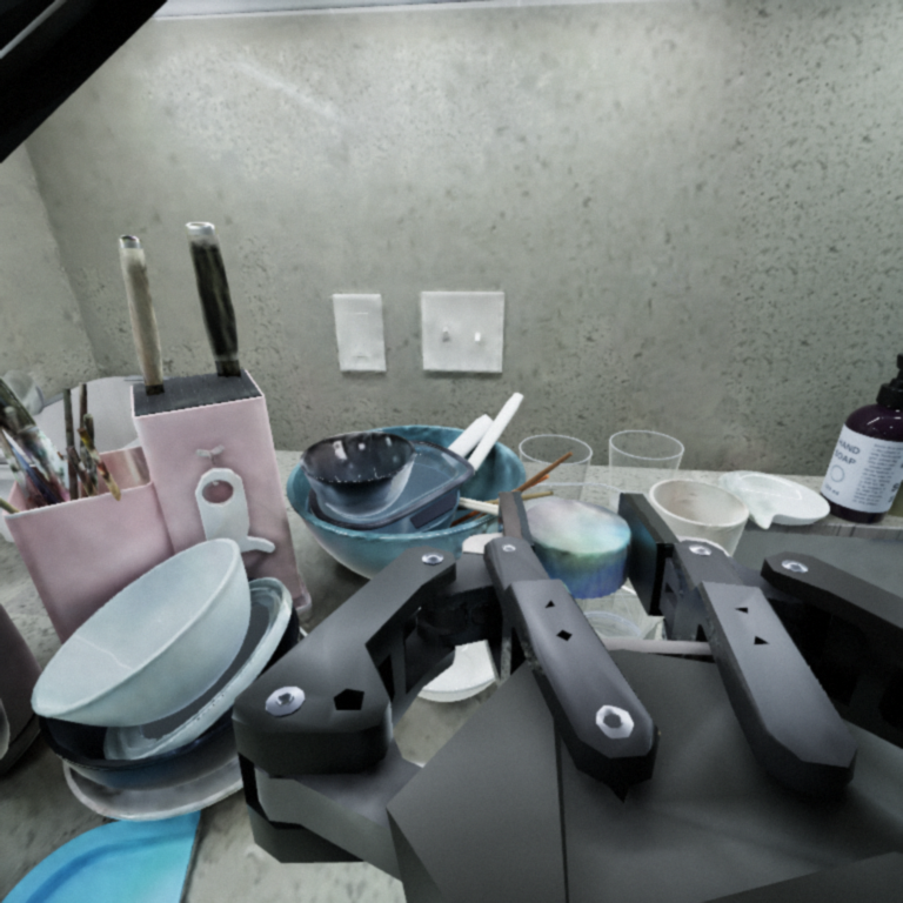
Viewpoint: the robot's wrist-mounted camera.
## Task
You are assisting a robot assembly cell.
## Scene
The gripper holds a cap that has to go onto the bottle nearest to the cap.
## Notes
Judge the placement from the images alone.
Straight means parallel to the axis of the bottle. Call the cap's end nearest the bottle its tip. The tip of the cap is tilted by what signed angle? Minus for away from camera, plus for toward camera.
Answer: +3.1°
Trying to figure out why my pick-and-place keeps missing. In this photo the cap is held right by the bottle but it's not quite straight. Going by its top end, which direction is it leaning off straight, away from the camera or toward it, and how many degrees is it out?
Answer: Away from the camera, 3.1°
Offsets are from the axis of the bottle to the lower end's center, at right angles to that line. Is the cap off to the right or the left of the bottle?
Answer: It's off to the left.
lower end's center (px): [571, 565]
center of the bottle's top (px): [612, 609]
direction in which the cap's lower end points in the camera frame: [0.00, 0.92, 0.38]
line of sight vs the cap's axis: 55.7°
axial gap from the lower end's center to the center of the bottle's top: 17.1 mm
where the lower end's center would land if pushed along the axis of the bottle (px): [566, 606]
